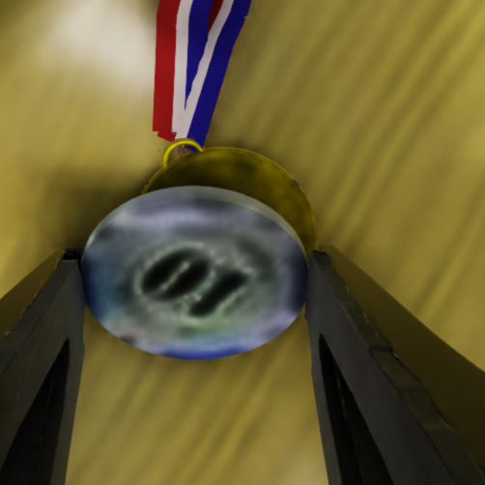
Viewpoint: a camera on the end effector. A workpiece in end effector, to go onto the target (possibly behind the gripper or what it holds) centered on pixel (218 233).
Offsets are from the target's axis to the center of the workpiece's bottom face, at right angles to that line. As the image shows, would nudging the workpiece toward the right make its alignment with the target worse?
No

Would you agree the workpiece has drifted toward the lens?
No

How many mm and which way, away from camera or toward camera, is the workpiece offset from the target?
3.4 mm away from the camera.

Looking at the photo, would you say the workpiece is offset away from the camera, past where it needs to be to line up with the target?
Yes

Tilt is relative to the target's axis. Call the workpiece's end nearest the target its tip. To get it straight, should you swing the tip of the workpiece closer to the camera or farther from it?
farther
